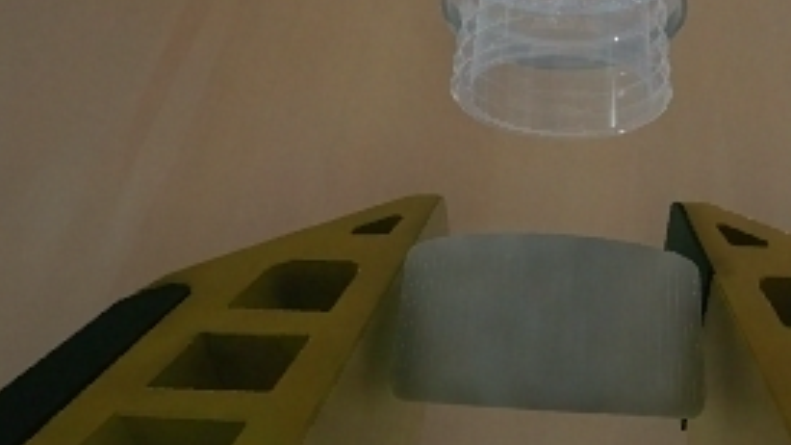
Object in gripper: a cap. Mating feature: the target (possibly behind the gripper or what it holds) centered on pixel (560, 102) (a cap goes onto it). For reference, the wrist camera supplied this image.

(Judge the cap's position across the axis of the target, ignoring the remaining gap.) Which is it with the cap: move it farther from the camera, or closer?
Move it closer to the camera, 5 mm.

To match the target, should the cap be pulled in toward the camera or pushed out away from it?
Pulled in

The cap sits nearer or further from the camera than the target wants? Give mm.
Further, 5 mm.
